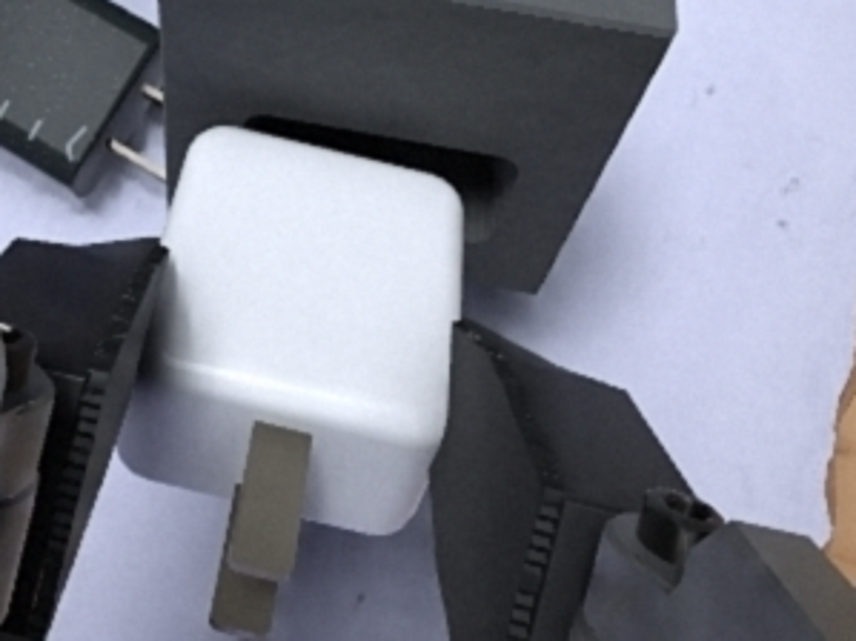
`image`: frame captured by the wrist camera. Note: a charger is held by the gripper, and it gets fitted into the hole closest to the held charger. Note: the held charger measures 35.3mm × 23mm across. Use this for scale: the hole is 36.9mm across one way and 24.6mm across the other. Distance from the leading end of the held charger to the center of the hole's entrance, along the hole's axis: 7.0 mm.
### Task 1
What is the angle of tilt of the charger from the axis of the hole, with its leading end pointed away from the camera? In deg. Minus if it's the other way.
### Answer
+15
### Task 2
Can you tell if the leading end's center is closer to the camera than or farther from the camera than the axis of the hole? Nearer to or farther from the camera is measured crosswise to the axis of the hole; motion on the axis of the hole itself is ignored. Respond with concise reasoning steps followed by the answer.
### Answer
Leading end at (317, 199), hole at (372, 181)
Gap along the axis ≈ 7.0 mm
Pushed straight in, it lands at (325, 154)
Its miss has a component of 19.3 px closer to the camera
Scale that way ≈ 3.7 px/mm
Offset = 19.3 / 3.7 = 5.2 mm
=> Closer
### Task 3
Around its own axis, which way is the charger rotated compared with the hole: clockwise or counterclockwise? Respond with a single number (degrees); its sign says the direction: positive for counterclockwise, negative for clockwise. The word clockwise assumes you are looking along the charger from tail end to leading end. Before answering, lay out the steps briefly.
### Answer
Across its leading end, its midline runs from (200, 171) to (433, 227)
Matched to the hole, that would run from (199, 178) to (436, 220)
So it's rolled about 5° clockwise
=> -5
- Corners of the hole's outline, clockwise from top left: (245, 111), (523, 160), (487, 245), (240, 200)
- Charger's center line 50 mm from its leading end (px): (252, 578)
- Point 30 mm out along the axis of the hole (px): (342, 396)
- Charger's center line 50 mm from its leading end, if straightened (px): (243, 622)
